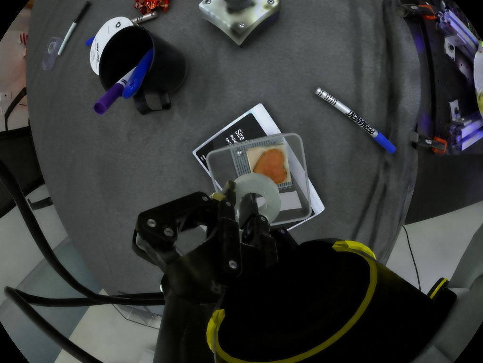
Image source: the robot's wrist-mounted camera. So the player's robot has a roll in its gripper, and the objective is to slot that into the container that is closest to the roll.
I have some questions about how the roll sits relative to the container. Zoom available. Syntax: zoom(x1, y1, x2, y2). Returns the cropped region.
zoom(170, 100, 360, 290)
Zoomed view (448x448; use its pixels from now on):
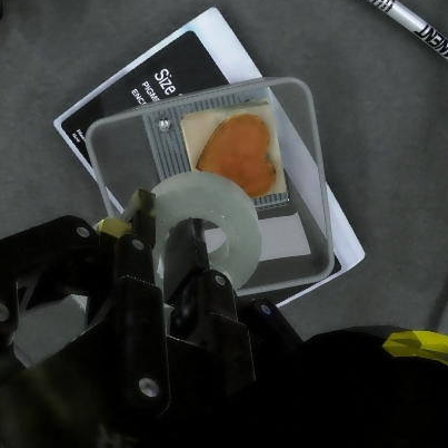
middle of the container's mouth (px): (216, 206)
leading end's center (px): (198, 228)
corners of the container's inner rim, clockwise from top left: (84, 128), (304, 78), (331, 275), (143, 308)
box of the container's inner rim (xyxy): [84, 78, 331, 308]
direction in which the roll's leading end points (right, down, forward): [0.10, -0.37, 0.92]
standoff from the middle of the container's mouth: 0.27 cm
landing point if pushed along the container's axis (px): (198, 225)

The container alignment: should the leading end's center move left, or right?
right

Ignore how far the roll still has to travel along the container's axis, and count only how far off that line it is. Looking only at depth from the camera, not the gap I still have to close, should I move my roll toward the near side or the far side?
Toward the near side.

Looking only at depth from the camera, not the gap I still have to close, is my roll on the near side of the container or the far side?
It's on the far side.
